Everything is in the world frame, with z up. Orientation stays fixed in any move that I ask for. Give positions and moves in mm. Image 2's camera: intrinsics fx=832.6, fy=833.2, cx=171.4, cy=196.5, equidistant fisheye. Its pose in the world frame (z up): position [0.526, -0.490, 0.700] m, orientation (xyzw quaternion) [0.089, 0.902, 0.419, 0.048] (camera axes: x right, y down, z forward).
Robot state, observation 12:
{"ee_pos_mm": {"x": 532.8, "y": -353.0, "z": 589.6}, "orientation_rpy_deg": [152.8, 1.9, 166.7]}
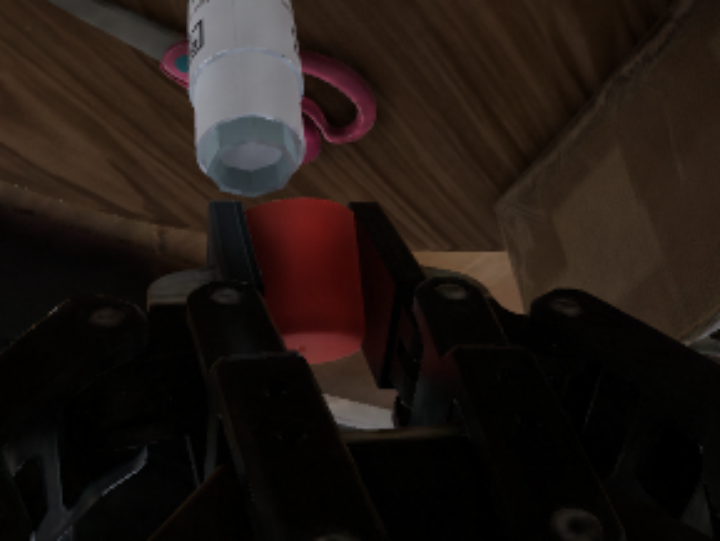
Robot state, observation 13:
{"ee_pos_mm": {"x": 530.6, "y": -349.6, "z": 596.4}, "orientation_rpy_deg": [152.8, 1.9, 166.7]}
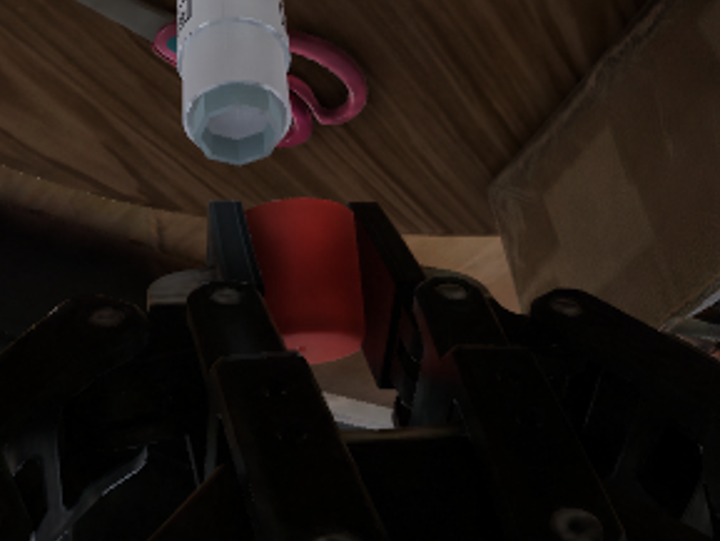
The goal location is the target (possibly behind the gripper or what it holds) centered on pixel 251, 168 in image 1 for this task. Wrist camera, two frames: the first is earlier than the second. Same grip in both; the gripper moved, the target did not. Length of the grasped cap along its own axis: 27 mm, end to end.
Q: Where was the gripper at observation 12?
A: {"x": 532.8, "y": -353.0, "z": 589.6}
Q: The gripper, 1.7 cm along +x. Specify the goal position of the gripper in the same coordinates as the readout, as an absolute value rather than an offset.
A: {"x": 547.6, "y": -349.6, "z": 596.4}
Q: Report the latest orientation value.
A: [152.8, 1.9, 166.7]
